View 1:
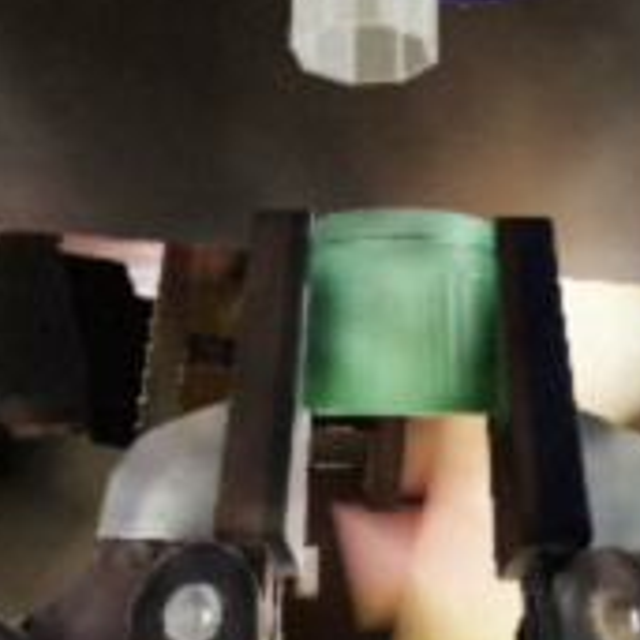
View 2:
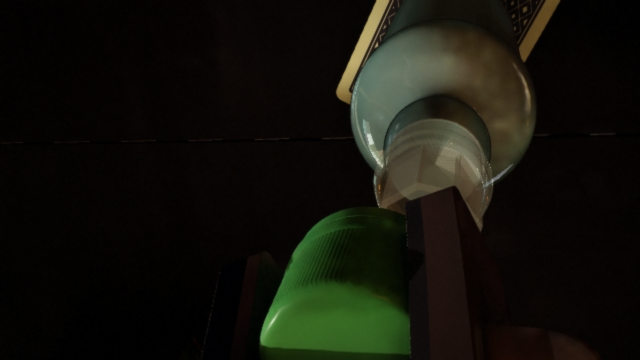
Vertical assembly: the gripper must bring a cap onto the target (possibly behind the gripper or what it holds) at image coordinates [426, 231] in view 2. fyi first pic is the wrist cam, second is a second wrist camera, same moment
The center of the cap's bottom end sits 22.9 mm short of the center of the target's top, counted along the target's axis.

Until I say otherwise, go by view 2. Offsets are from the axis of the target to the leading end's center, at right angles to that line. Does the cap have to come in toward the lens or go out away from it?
out
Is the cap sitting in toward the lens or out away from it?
in
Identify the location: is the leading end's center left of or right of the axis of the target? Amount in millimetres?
Left, 7.8 mm
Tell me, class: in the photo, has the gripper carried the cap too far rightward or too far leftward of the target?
It has carried it too far leftward.
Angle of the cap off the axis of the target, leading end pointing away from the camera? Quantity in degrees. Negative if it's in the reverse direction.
1
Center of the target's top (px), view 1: (365, 54)
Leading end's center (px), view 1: (401, 231)
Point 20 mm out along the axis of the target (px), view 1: (363, 195)
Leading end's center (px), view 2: (371, 276)
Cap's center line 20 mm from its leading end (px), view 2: (352, 355)
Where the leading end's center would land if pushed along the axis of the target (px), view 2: (387, 211)
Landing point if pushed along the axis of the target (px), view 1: (401, 74)
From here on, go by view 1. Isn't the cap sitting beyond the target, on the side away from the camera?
Yes
